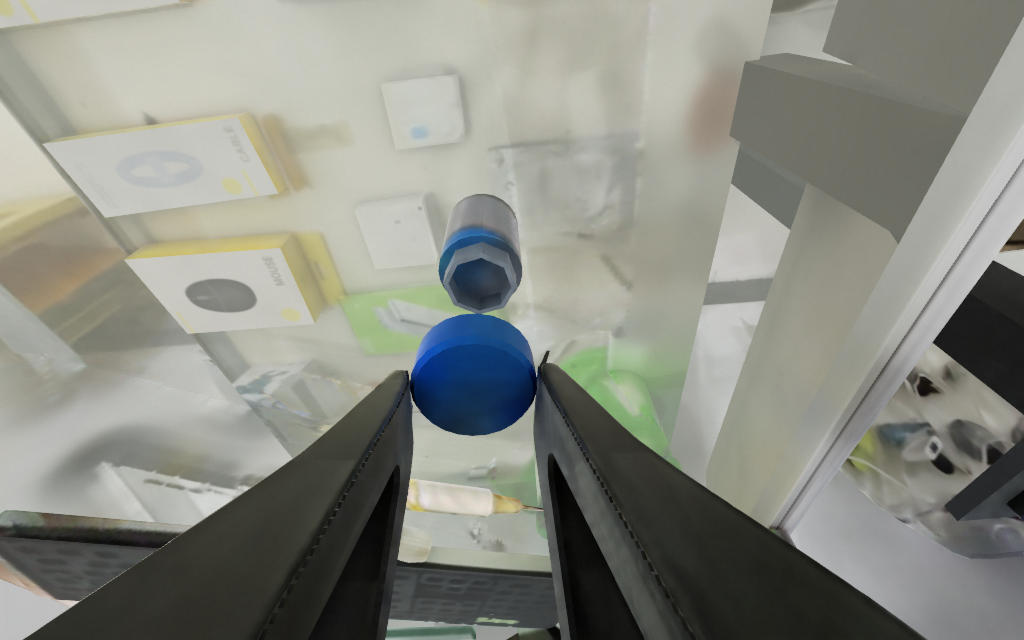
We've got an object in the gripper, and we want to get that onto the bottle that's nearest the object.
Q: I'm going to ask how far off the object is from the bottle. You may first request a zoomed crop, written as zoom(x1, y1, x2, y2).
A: zoom(330, 230, 620, 520)
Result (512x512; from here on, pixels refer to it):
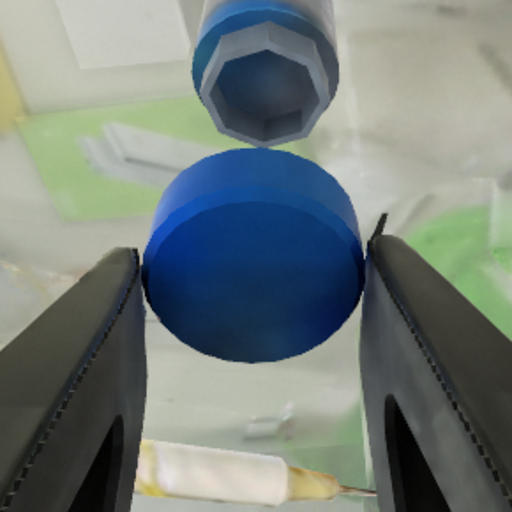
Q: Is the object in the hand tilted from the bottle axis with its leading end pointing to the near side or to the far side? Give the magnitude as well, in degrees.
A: Far side, 8.6 degrees
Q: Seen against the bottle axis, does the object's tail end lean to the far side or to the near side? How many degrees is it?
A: Near side, 8.6 degrees
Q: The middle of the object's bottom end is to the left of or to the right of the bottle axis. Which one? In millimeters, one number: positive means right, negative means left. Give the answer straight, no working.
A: -0.1
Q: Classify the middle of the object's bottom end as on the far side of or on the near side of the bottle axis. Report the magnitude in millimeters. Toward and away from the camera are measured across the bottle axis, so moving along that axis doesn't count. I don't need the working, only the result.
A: Near side, 0.2 mm
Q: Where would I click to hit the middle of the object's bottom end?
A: (256, 236)
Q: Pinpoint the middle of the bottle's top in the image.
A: (264, 98)
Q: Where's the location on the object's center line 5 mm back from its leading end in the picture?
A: (255, 261)
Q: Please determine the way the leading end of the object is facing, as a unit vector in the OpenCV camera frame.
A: [-0.06, -0.51, 0.86]
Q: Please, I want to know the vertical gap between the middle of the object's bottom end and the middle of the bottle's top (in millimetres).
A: 31.5 mm
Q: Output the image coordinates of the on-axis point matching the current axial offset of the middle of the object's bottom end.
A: (257, 237)
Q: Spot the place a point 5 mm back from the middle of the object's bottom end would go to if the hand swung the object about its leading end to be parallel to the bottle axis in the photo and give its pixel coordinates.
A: (254, 266)
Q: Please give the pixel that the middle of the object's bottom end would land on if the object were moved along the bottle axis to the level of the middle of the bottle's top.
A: (263, 97)
